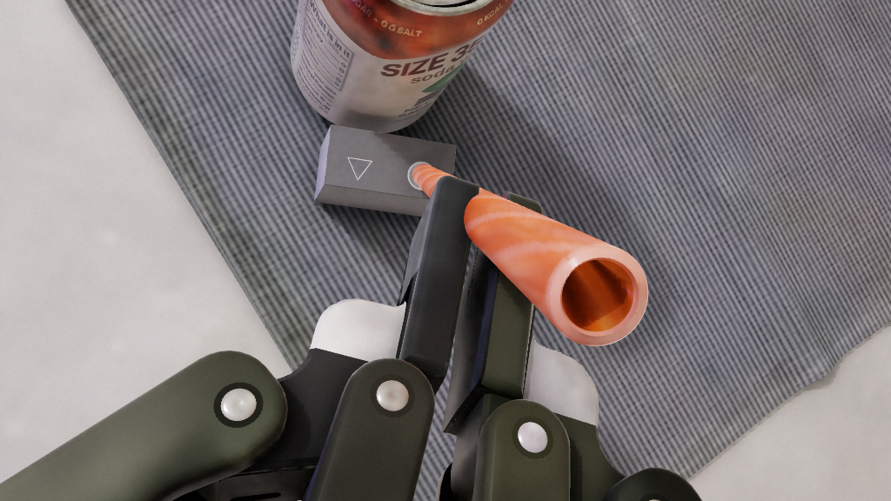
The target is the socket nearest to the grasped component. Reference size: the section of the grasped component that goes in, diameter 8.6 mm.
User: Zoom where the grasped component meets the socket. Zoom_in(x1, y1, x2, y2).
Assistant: zoom_in(380, 130, 480, 230)
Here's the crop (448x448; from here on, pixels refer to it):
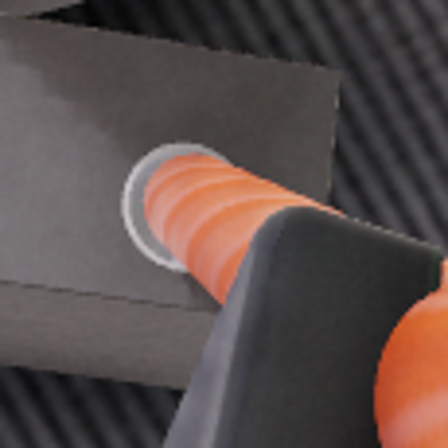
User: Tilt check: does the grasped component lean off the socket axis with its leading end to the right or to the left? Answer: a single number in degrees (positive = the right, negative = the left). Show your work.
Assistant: Leading end at [193, 203]
50 mm back along its center line: [238, 234]
If it were straight, that would be at [357, 67]
The difference has a component of 110.9 px to the left
At about 13.61 px/mm, that's 110.9 / 13.61 = 8.1 mm
Its back end leans asin(8.1 / 50) = 9° that way, so its leading end points to the right
Answer: 9
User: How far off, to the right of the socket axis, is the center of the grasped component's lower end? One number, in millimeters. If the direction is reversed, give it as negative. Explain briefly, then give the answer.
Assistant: Leading end at [193, 203], socket at [186, 207]
Gap along the axis ≈ 2.0 mm
Pushed straight in, it lands at [187, 208]
Its miss has a component of 1.5 px to the right
Scale that way ≈ 11.31 px/mm
Offset = 1.5 / 11.31 = 0.1 mm
Answer: 0.1
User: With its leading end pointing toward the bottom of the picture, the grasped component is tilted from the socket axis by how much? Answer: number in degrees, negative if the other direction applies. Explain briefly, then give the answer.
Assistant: Leading end at [193, 203]
50 mm back along its center line: [238, 234]
If it were straight, that would be at [357, 67]
The difference has a component of 167.6 px toward the bottom of the picture
At about 13.84 px/mm, that's 167.6 / 13.84 = 12.1 mm
Its back end leans asin(12.1 / 50) = 14° that way, so its leading end points toward the top of the picture
Answer: -14
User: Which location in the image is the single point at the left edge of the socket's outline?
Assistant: [129, 203]
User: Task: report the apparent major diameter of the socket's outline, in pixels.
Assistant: 118 px
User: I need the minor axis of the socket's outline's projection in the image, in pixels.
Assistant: 111 px
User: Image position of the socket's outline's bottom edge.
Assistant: [186, 264]
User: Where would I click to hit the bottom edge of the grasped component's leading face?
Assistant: [192, 254]
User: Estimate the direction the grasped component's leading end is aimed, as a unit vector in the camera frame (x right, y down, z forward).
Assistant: [-0.09, -0.14, 0.99]
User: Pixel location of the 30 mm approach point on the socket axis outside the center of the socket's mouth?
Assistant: [275, 132]
